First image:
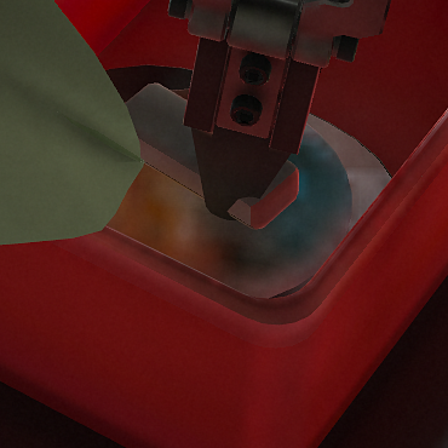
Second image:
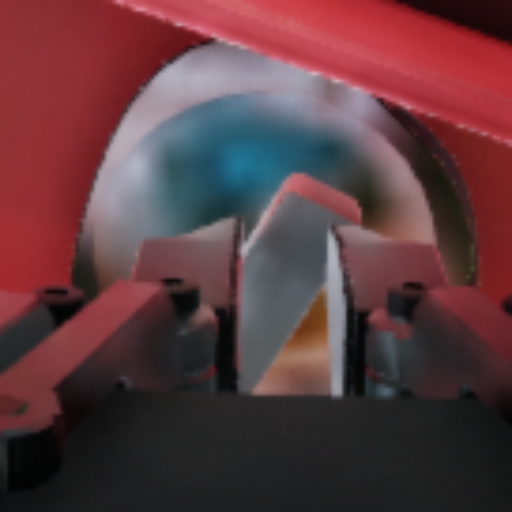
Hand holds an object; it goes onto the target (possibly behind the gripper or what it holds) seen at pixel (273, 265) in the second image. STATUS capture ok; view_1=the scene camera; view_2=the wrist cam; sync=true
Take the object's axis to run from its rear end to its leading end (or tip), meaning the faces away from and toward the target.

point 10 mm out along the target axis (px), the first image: [204, 150]
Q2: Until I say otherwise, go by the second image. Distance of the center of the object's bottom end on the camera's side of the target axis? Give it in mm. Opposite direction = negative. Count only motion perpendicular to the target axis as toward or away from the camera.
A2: 0.3
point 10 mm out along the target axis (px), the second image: [272, 291]
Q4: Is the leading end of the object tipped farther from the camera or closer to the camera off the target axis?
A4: closer
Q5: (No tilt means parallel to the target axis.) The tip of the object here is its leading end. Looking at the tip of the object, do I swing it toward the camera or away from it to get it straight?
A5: Away
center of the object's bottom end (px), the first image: [204, 172]
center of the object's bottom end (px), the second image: [271, 273]
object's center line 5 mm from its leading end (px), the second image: [270, 288]
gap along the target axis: 3.8 mm
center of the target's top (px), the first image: [201, 187]
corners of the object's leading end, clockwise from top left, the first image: [109, 146], [152, 110], [301, 199], [258, 237]
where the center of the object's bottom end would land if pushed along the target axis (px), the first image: [203, 186]
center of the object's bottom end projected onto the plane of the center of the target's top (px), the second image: [271, 263]
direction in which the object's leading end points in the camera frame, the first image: [-0.01, 0.71, 0.70]
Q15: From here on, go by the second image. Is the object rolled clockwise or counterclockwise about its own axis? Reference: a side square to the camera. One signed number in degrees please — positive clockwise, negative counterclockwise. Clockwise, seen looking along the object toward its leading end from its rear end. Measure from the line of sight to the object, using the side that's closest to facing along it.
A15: 27
